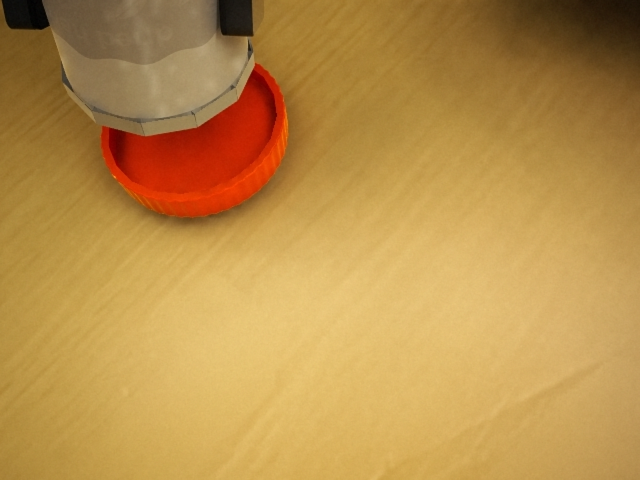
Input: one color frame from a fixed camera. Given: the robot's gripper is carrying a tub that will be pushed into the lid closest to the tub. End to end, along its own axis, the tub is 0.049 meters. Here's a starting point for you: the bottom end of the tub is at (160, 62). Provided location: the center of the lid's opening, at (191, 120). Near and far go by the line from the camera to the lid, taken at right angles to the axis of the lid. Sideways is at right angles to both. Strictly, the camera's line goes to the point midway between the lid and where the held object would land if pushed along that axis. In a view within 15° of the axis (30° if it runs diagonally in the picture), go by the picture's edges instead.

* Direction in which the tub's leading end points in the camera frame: [-0.01, 0.50, 0.86]
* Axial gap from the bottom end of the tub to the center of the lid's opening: 23.6 mm
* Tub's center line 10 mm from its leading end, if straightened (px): (146, 31)
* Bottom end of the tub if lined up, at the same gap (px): (164, 59)
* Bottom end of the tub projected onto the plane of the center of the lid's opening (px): (188, 122)
